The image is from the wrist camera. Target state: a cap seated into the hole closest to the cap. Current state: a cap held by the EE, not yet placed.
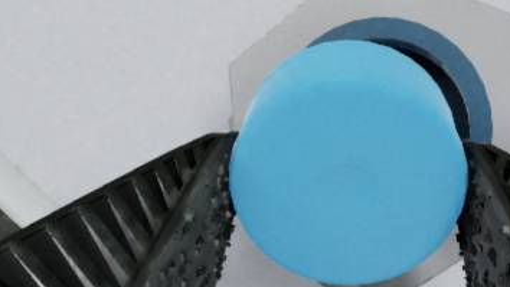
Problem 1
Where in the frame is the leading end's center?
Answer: [348, 145]

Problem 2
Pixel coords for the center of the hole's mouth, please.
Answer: [374, 131]

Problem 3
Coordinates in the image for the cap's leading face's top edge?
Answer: [347, 39]

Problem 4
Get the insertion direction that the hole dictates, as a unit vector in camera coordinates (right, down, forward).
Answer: [0.24, -0.05, 0.97]

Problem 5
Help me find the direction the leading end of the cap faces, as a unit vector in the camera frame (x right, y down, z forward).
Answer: [0.03, -0.46, 0.89]

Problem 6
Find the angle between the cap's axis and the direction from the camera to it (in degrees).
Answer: 24

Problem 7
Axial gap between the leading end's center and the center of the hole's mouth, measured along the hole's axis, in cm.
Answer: Can't tell exactly from nearly end-on: about 1.80 to 3.00 cm. A side view would settle it.

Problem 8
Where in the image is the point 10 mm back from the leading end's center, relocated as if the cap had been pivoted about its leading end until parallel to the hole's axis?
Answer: [333, 144]

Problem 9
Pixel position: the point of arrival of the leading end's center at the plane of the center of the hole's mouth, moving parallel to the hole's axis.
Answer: [374, 145]

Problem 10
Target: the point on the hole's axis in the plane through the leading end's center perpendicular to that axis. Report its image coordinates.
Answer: [348, 125]

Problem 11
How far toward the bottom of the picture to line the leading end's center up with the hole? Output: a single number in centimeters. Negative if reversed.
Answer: -0.31

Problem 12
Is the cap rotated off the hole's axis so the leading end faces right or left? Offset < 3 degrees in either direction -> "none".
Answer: Left

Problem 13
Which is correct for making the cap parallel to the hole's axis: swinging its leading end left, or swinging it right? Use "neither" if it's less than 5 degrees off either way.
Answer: Right

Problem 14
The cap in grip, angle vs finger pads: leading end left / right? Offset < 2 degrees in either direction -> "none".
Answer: none

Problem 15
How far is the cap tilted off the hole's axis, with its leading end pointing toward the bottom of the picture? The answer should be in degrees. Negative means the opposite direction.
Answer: -24
